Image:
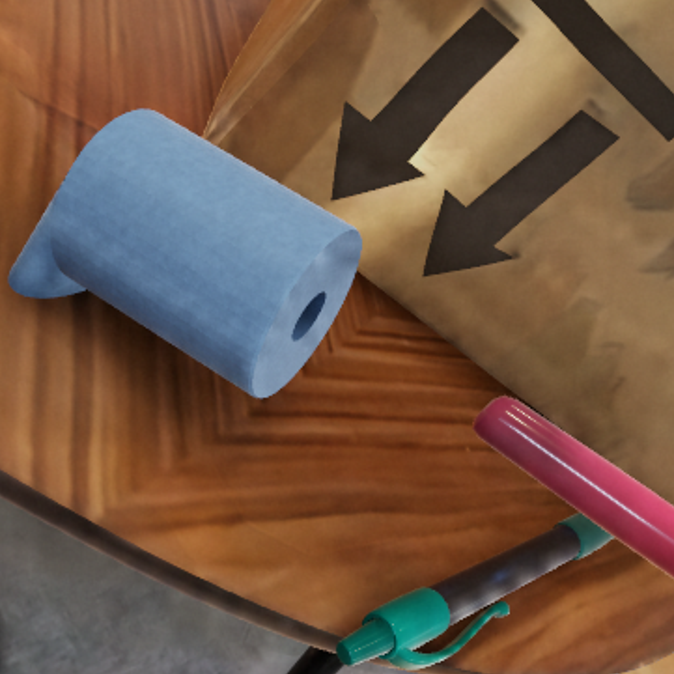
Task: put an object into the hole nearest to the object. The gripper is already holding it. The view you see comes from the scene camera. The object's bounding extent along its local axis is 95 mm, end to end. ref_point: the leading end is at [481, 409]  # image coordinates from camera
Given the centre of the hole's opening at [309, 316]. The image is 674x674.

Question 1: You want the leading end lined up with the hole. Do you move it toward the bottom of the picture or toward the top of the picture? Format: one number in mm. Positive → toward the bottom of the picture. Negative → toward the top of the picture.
1.9
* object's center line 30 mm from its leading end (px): [630, 515]
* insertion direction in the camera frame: [-0.83, -0.53, 0.18]
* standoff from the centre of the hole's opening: 34.7 mm
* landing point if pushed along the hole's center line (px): [313, 306]
